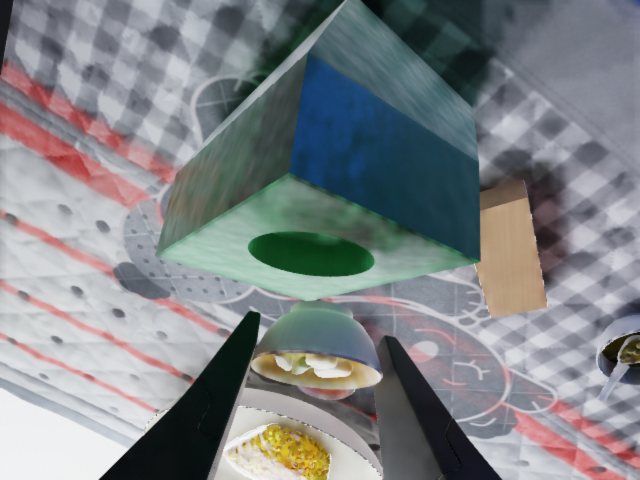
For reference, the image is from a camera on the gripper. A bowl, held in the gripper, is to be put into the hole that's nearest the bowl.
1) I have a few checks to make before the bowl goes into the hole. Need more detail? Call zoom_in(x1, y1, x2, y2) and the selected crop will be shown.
zoom_in(180, 200, 460, 480)
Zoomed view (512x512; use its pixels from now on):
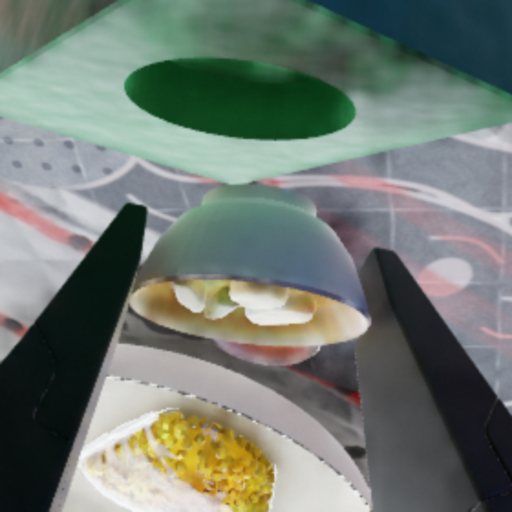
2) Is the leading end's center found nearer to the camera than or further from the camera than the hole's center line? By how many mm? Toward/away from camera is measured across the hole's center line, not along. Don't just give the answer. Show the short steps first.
Leading end at (259, 206), hole at (239, 104)
Gap along the axis ≈ 14.6 mm
Pushed straight in, it lands at (267, 131)
Its miss has a component of 24.3 px further from the camera
Scale that way ≈ 1.73 px/mm
Offset = 24.3 / 1.73 = 14.0 mm
=> further, 14.0 mm
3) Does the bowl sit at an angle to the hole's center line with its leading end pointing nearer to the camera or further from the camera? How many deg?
further, 8 deg
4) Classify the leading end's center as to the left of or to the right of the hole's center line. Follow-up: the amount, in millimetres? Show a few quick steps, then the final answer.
Leading end at (259, 206), hole at (239, 104)
Gap along the axis ≈ 14.6 mm
Pushed straight in, it lands at (267, 131)
Its miss has a component of 31.1 px to the right
Scale that way ≈ 5.44 px/mm
Offset = 31.1 / 5.44 = 5.7 mm
=> right, 5.7 mm
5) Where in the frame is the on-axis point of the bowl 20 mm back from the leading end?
(248, 314)
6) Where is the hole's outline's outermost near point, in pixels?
(242, 59)
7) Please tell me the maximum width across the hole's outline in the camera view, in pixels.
232 px
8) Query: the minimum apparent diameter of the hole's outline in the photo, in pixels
78 px
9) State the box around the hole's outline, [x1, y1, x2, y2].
[124, 57, 355, 140]
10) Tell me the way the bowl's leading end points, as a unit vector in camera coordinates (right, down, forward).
[0.10, -0.86, 0.50]
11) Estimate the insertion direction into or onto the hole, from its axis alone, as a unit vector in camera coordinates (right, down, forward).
[0.11, -0.92, 0.37]
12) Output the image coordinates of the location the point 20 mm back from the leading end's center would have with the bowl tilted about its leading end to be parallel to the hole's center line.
(246, 317)
